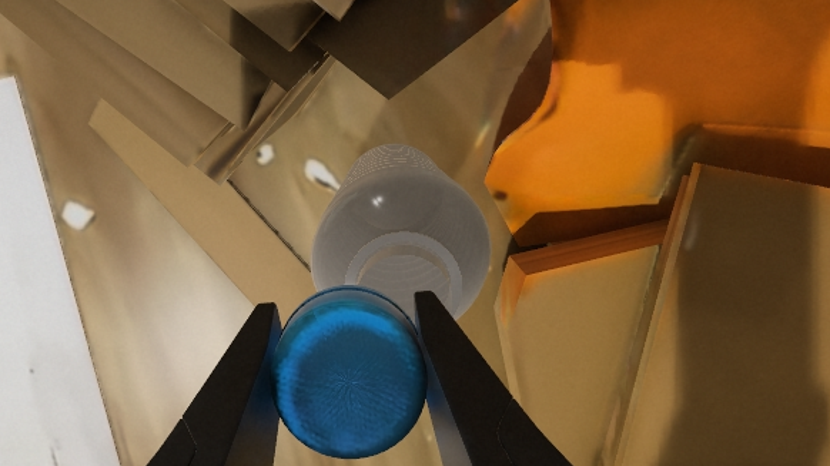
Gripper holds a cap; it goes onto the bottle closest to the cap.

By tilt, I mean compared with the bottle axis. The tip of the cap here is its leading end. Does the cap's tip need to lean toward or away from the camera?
It needs to lean toward the camera.
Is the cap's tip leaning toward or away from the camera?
It's leaning away from the camera.
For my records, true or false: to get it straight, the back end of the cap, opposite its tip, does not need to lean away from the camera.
False
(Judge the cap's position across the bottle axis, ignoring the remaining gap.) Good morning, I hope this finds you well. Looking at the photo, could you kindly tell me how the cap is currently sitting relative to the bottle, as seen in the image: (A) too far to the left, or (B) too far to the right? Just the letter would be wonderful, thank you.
A
